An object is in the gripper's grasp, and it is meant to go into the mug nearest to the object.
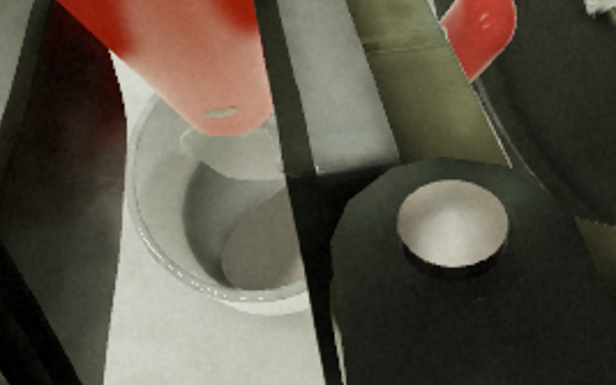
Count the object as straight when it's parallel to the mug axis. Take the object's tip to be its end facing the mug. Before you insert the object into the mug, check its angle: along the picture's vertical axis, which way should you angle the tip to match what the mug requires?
Down
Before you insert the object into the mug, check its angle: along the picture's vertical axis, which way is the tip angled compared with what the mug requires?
Up
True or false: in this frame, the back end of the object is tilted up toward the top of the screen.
False
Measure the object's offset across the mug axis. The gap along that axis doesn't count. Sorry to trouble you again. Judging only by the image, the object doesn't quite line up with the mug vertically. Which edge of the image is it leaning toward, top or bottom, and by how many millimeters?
Bottom, 4.2 mm
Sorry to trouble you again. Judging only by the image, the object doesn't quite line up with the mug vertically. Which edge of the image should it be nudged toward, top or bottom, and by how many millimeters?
Top, 4.2 mm
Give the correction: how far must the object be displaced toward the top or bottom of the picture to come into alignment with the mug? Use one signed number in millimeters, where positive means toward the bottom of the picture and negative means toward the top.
-4.2 mm
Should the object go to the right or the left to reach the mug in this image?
The left
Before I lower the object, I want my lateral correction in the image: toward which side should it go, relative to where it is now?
The left.
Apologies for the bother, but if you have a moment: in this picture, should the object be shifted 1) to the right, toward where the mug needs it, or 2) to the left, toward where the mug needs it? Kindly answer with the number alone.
2
